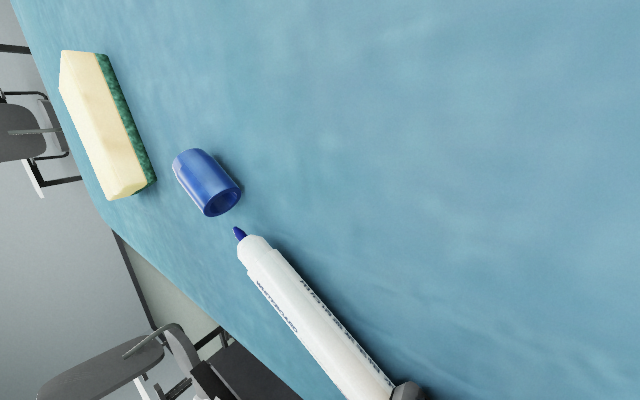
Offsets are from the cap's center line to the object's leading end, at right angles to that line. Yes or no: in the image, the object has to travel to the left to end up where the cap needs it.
No
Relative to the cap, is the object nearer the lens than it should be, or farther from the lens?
Farther
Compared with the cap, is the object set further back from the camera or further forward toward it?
Further back
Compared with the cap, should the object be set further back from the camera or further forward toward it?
Further forward
